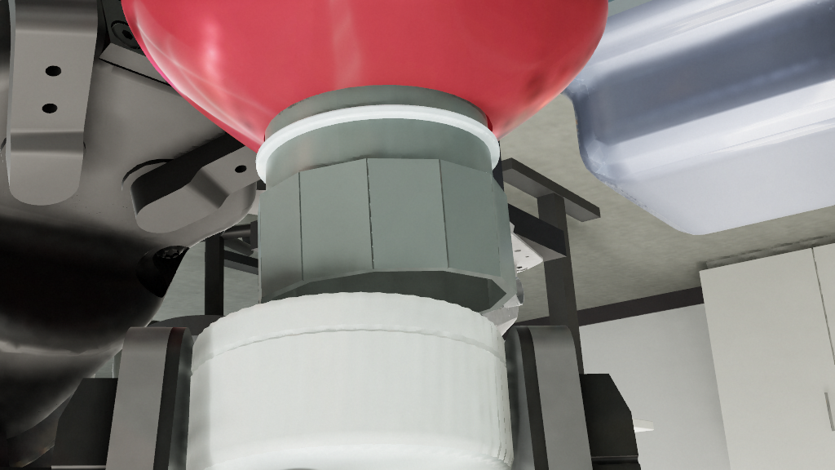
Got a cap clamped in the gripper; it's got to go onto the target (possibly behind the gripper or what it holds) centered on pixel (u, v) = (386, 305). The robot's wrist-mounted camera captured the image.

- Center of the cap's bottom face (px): (350, 349)
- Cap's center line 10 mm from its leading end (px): (351, 423)
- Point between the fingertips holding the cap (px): (351, 391)
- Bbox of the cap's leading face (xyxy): [192, 290, 503, 392]
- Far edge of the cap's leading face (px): (354, 392)
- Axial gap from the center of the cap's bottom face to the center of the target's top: 6.0 mm
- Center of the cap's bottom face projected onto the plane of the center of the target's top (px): (348, 305)

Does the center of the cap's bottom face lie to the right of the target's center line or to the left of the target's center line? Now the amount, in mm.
5.2 mm left

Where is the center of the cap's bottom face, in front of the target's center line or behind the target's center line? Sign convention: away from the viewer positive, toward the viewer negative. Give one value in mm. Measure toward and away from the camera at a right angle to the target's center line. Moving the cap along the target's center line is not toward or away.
-0.5

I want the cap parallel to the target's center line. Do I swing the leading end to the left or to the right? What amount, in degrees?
1 degree left

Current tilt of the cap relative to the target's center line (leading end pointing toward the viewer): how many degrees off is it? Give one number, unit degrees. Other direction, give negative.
-8

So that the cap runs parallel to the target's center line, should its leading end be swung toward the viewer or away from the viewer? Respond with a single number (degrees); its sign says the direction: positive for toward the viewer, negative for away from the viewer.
8
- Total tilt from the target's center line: 8 degrees
